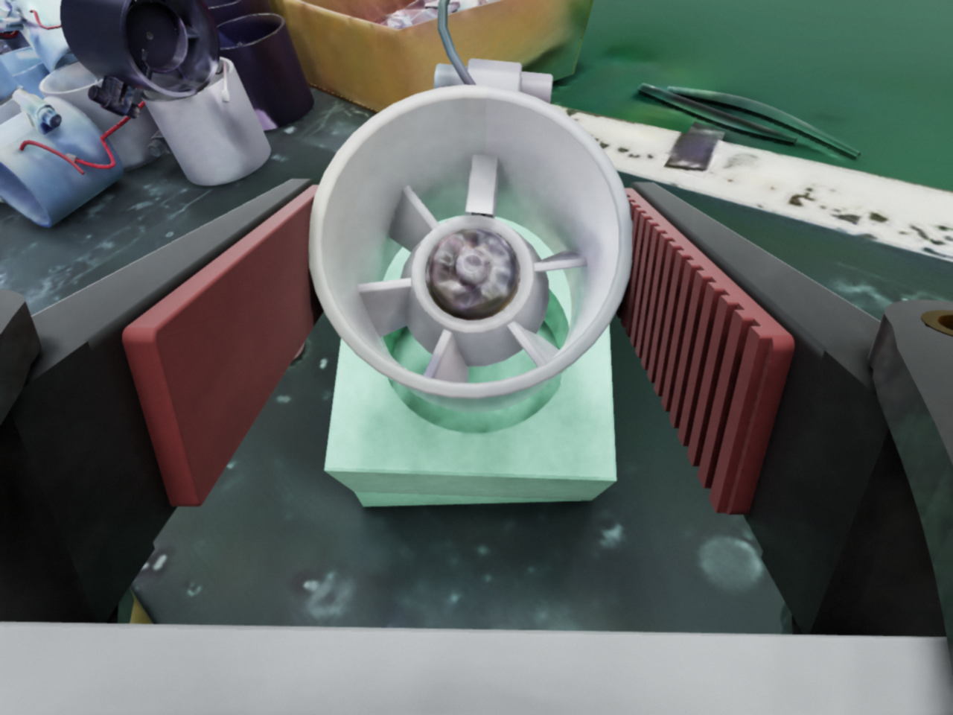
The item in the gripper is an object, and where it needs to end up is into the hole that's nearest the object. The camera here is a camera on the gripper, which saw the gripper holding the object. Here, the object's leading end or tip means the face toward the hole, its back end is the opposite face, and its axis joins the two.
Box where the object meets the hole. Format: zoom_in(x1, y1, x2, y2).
zoom_in(210, 10, 790, 590)
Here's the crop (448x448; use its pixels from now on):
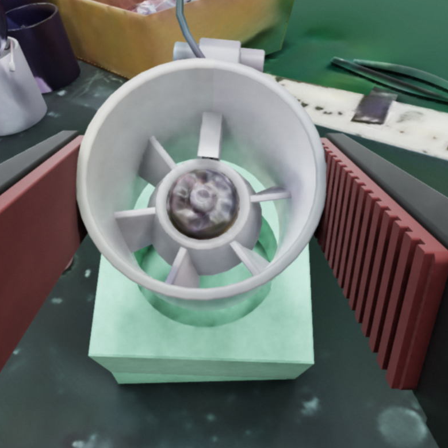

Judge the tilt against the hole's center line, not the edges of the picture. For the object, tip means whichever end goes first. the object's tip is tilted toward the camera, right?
no

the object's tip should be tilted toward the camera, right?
yes

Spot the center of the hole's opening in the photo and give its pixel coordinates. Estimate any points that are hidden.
(205, 255)

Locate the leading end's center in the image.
(204, 229)

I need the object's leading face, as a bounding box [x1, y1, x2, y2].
[123, 152, 286, 311]

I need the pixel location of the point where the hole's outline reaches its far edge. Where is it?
(202, 190)

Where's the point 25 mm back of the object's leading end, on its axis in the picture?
(203, 209)

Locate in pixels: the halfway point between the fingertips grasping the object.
(202, 175)

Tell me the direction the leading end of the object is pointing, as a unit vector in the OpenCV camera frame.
[0.01, 0.14, 0.99]

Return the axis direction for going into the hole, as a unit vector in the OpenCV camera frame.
[0.01, 0.36, 0.93]

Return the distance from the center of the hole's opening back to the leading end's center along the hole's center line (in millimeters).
23.3

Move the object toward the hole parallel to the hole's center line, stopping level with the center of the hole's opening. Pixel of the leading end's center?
(205, 255)

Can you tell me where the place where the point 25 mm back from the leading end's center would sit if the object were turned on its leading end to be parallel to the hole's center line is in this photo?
(203, 192)
